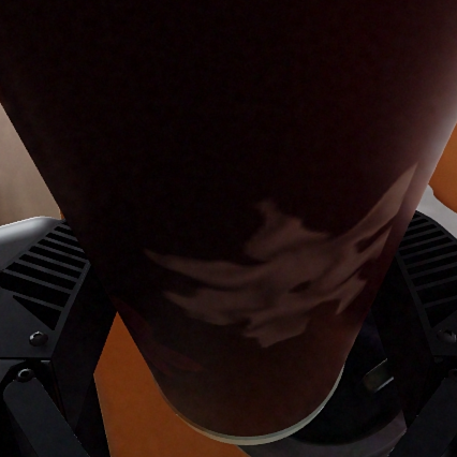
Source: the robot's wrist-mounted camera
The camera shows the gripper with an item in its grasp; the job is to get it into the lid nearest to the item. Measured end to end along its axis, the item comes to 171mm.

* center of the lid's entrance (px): (320, 342)
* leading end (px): (247, 351)
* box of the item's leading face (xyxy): [154, 272, 339, 445]
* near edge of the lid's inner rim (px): (299, 442)
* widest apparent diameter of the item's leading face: 185 px
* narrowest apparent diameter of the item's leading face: 172 px
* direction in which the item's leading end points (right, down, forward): [0.02, 0.58, 0.81]
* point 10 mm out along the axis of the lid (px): (324, 334)
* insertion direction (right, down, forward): [-0.01, 0.45, 0.89]
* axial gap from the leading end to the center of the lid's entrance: 7 mm
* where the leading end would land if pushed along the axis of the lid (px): (246, 357)
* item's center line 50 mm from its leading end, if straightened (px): (248, 303)
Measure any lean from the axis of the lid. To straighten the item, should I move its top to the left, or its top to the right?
Top to the right
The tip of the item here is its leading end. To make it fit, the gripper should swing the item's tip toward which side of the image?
Left
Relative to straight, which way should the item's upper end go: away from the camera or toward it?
Its upper end should go toward the camera.
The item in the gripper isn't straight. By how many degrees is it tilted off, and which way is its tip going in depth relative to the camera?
8°, tip toward the camera
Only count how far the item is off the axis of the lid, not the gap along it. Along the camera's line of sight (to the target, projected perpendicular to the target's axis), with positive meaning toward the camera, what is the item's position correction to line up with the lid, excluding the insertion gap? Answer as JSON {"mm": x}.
{"mm": -12}
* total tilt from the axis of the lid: 9 degrees
